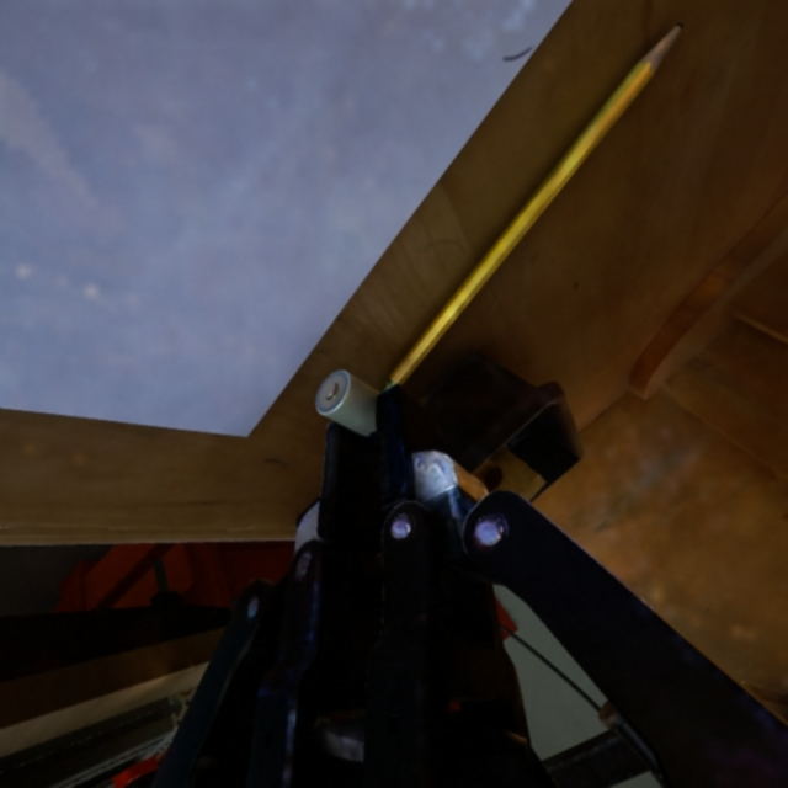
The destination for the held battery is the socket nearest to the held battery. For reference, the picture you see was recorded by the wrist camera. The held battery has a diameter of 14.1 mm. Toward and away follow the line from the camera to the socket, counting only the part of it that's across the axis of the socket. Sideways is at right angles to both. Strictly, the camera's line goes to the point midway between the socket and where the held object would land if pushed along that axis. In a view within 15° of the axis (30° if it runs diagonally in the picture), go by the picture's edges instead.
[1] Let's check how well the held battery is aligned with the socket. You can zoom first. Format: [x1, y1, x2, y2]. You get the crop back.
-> [310, 320, 550, 560]
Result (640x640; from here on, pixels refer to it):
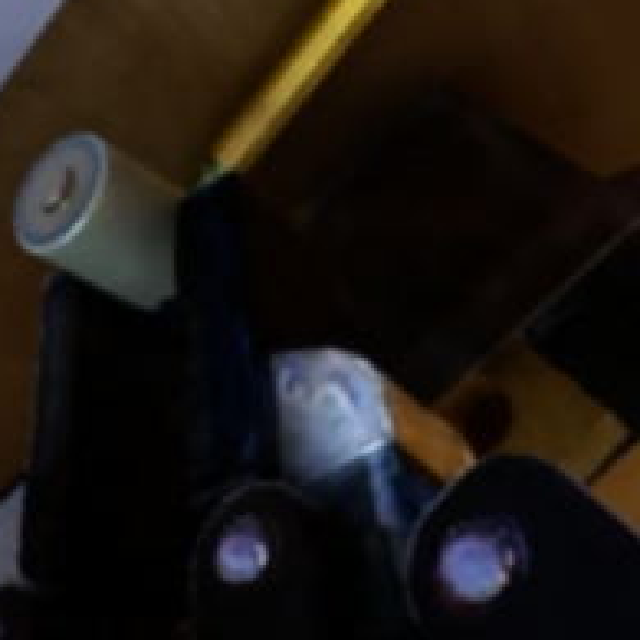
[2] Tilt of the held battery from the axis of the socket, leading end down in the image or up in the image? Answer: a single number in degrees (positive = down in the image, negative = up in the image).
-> 1
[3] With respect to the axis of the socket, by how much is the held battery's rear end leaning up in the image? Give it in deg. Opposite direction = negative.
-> 1
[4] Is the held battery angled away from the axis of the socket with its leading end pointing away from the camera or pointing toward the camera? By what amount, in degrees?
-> Toward, 15°
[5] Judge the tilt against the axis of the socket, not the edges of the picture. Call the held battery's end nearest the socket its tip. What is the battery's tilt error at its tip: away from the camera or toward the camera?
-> The tip is off by 15° toward the camera.
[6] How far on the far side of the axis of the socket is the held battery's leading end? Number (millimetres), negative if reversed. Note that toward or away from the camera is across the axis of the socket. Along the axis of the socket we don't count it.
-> 6.4
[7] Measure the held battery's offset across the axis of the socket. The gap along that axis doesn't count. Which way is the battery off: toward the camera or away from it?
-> Away from the camera, 6.4 mm.
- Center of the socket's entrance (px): (471, 413)
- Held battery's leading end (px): (319, 342)
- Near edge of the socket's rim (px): (507, 433)
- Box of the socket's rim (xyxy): [431, 372, 512, 454]
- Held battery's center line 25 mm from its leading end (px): (203, 275)
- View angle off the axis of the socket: 16°
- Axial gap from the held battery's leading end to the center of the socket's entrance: 56.9 mm
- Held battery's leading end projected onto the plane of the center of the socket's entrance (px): (436, 405)
